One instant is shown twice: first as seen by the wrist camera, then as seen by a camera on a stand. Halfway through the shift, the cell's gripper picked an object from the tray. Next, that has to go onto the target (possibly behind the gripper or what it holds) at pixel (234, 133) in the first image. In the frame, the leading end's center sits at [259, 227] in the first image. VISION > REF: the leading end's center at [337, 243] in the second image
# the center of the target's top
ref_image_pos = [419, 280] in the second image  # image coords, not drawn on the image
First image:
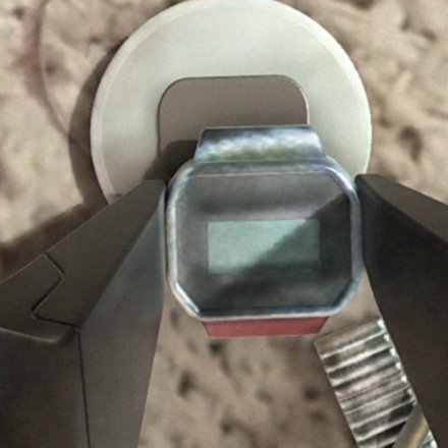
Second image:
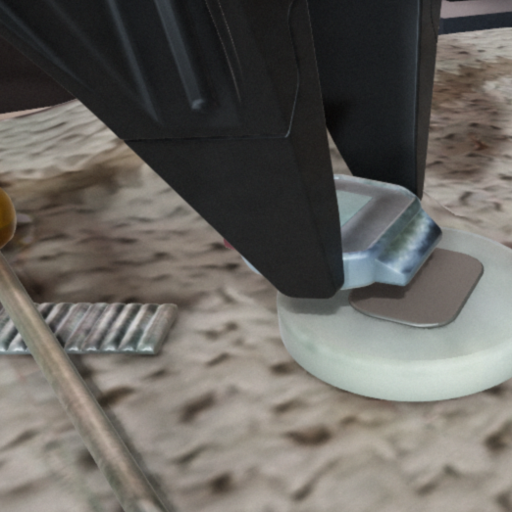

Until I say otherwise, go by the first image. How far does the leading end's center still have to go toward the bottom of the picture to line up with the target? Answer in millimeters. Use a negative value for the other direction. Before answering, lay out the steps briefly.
Leading end at [259, 227], target at [234, 133]
Gap along the axis ≈ 7.0 mm
Pushed straight on, it lands at [256, 216]
Its miss has a component of 82.6 px toward the bottom of the picture
Scale that way ≈ 5.06 px/mm
Offset = 82.6 / 5.06 = 16.3 mm
=> -16.3
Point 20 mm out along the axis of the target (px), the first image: [239, 154]
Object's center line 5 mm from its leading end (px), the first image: [262, 237]
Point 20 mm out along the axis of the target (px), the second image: [422, 193]
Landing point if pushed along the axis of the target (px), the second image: [338, 272]

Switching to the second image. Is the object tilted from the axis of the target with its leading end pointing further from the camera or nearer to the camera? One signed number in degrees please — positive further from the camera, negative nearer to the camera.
0
